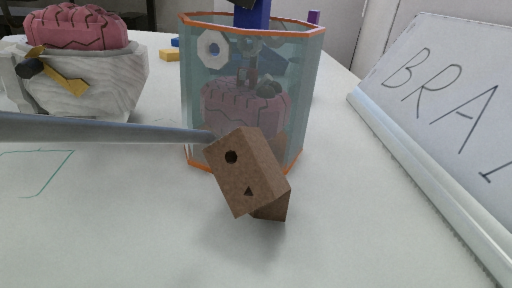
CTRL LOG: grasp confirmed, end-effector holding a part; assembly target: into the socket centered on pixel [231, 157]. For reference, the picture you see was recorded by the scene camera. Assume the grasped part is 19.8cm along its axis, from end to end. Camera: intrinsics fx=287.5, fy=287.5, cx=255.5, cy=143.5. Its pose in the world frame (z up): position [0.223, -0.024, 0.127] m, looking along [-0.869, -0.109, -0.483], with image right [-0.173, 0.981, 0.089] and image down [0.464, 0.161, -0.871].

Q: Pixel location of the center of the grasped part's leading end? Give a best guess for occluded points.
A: (215, 137)
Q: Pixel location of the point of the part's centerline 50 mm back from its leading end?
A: (142, 133)
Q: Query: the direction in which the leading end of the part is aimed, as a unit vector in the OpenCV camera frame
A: [0.34, 0.00, 0.94]
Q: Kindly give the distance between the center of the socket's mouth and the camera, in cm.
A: 14.8 cm
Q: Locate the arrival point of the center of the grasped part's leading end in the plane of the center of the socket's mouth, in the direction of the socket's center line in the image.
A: (223, 137)
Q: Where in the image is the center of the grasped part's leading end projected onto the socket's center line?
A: (223, 158)
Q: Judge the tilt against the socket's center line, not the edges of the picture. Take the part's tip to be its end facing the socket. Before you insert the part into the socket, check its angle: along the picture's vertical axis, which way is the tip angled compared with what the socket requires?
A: Down
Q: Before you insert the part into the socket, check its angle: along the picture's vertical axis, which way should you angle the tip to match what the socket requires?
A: Up
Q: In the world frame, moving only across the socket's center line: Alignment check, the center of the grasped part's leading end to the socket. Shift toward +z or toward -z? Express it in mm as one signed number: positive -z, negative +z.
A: +7.8
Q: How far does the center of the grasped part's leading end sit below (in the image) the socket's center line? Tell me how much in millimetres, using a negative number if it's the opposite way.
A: -10.4
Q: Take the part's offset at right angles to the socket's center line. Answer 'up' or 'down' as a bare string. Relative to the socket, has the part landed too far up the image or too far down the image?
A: up
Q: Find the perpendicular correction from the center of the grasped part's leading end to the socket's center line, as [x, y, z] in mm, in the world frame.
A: [5.1, 5.8, -7.8]
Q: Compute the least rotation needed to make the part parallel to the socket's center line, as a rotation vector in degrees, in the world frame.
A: [1, 2, -1]
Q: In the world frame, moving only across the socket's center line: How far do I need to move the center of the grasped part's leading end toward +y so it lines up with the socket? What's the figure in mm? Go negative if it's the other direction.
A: +5.8
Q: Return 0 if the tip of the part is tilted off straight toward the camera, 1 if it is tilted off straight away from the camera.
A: 1
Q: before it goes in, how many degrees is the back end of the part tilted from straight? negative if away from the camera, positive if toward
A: +1.6°
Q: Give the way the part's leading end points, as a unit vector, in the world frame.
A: [-0.87, 0.24, -0.43]
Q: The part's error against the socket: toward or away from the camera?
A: Away
